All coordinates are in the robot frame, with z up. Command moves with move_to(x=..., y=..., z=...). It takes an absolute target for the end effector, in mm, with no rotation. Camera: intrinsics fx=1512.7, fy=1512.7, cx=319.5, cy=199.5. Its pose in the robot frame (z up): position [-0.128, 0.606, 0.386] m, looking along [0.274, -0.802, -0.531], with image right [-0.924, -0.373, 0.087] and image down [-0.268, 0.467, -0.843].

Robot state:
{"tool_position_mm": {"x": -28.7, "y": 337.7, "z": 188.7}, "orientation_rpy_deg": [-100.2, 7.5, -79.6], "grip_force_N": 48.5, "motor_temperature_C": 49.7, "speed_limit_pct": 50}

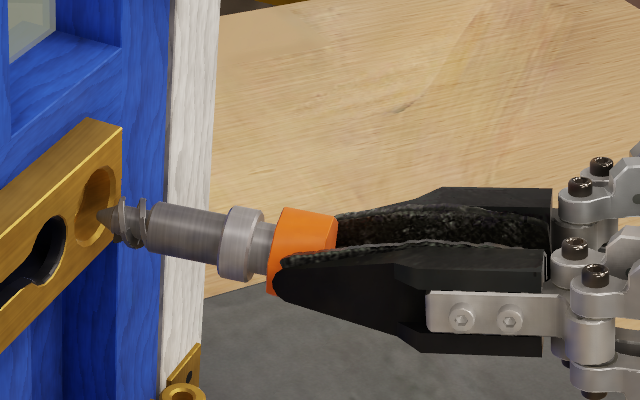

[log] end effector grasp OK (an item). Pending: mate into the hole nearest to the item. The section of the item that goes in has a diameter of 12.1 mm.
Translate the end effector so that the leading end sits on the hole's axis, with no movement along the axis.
move_to(x=-28.7, y=336.4, z=190.1)
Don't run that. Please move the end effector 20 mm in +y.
move_to(x=-28.7, y=357.7, z=188.7)
